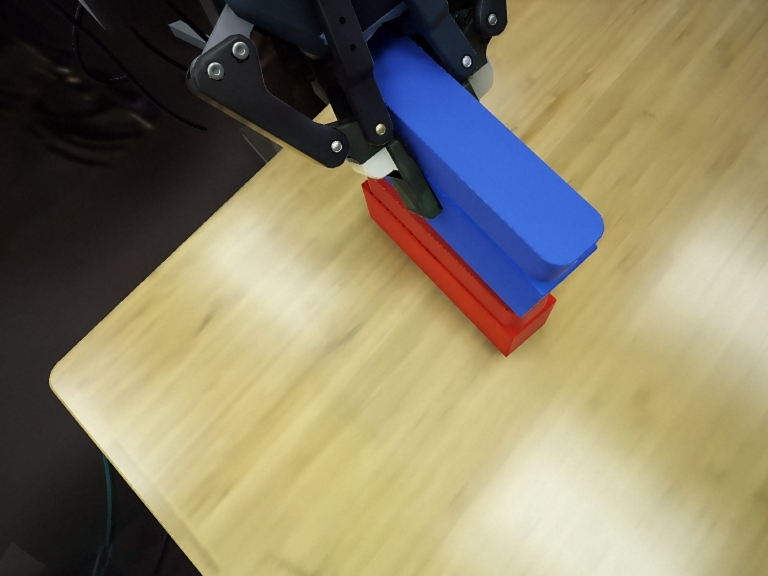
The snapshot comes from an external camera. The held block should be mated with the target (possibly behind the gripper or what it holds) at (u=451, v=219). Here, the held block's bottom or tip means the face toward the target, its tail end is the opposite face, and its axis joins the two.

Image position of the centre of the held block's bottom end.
(451, 202)
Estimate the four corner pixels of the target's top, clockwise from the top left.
(357, 163), (397, 134), (561, 284), (517, 322)
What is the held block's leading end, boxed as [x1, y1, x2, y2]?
[344, 101, 568, 318]
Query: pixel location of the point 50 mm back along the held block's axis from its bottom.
(464, 147)
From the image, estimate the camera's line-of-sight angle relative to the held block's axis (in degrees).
26°
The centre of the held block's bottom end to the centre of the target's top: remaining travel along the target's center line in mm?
16.1 mm
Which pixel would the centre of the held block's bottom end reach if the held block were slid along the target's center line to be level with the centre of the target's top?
(451, 219)
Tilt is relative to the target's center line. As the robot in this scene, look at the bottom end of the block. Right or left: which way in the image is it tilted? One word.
left
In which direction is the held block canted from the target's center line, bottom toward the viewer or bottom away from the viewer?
away
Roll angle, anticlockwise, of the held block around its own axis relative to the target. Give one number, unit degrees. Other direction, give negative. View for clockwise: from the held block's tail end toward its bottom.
1
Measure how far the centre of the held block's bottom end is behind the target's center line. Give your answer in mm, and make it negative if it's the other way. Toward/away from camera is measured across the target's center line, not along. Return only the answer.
-0.1
